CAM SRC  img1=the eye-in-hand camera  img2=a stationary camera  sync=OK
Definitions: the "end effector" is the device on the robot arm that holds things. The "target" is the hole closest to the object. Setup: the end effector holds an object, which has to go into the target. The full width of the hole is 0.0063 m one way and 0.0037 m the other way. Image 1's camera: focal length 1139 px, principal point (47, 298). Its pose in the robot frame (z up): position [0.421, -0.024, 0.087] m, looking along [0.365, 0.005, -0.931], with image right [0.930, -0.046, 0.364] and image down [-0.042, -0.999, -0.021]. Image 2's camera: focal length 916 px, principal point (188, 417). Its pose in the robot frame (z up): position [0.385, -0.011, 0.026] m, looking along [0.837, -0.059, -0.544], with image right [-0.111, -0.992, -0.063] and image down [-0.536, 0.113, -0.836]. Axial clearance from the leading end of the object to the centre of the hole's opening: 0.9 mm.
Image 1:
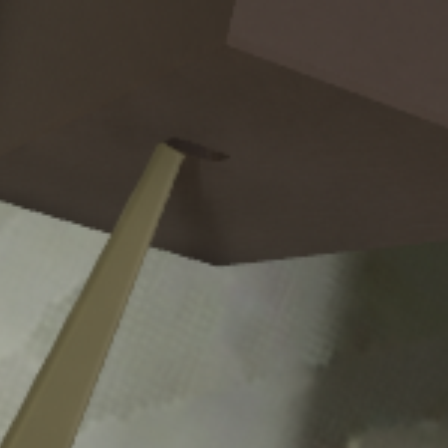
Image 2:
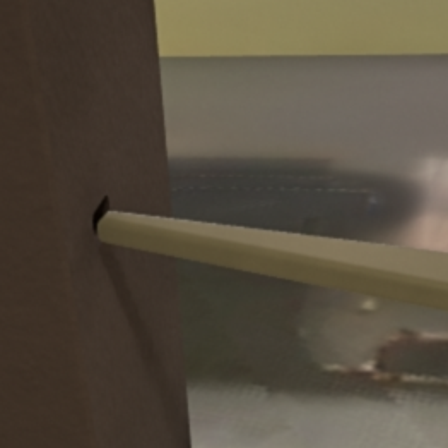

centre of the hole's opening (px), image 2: (102, 221)
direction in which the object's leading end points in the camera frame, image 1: [0.41, -0.90, 0.11]
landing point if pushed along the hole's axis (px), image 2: (94, 226)
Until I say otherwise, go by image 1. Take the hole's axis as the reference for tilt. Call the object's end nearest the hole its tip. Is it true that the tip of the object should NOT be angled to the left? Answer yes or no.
no
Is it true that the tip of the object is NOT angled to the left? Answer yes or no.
yes
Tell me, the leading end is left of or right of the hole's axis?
left
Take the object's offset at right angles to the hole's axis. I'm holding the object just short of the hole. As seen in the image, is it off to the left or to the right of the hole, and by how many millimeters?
To the left, 2.2 mm
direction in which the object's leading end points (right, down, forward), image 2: [-0.93, -0.21, 0.30]
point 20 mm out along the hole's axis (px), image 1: (149, 355)
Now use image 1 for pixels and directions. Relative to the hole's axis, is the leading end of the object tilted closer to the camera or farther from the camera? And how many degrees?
farther, 1°
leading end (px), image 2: (103, 226)
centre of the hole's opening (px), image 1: (195, 149)
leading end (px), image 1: (171, 149)
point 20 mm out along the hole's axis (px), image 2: (299, 223)
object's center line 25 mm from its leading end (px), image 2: (353, 266)
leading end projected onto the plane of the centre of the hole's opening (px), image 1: (173, 140)
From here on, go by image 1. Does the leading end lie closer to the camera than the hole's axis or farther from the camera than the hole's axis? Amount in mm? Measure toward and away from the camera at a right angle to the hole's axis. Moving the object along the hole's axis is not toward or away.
closer, 1.7 mm
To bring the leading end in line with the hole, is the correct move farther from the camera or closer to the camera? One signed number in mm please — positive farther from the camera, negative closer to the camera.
1.7
